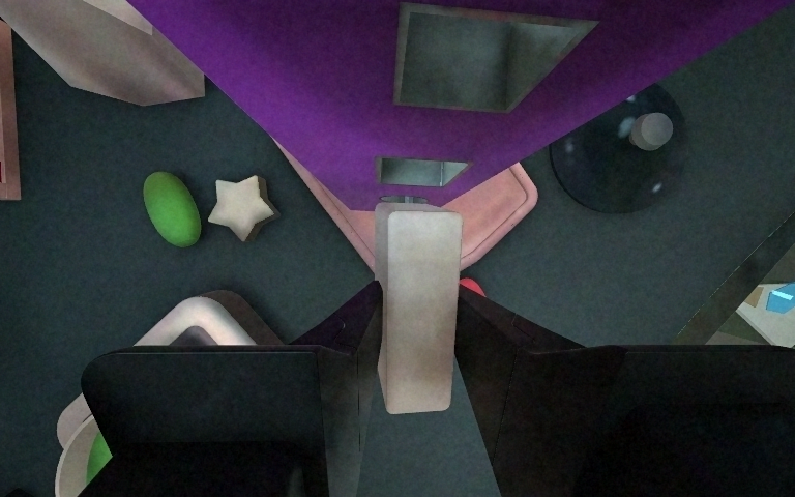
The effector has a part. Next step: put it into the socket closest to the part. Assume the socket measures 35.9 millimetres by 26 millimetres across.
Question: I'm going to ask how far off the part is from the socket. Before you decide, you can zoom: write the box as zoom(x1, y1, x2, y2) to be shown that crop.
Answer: zoom(230, 67, 660, 497)
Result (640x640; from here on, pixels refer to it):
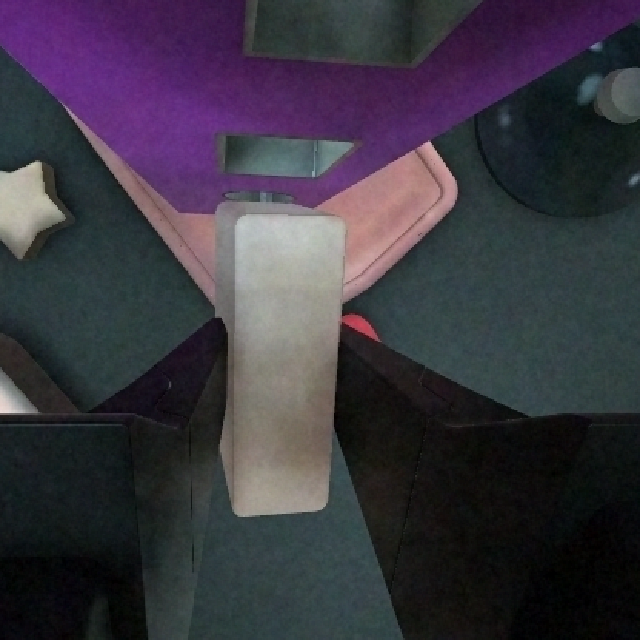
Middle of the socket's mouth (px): [278, 160]
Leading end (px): [273, 205]
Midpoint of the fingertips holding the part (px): [265, 336]
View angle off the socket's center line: 76.4°
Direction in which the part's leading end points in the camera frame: [0.03, -0.97, -0.24]
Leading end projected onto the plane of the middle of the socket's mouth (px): [275, 158]

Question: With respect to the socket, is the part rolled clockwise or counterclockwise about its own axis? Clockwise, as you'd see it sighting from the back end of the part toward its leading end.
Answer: Clockwise

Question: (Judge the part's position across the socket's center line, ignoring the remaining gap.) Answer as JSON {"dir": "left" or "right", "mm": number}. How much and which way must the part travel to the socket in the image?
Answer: {"dir": "right", "mm": 0.6}

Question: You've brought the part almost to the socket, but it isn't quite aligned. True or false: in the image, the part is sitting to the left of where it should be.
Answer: True

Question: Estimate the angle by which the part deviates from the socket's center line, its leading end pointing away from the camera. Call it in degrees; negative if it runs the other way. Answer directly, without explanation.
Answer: -12.5

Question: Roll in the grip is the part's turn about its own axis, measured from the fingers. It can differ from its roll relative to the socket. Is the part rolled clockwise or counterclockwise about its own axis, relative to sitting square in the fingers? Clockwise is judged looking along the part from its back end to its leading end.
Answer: Clockwise

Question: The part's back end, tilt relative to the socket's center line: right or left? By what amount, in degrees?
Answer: Right, 0.7°

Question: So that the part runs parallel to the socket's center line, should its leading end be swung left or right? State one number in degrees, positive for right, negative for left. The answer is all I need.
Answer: 0.7
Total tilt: 12.5°
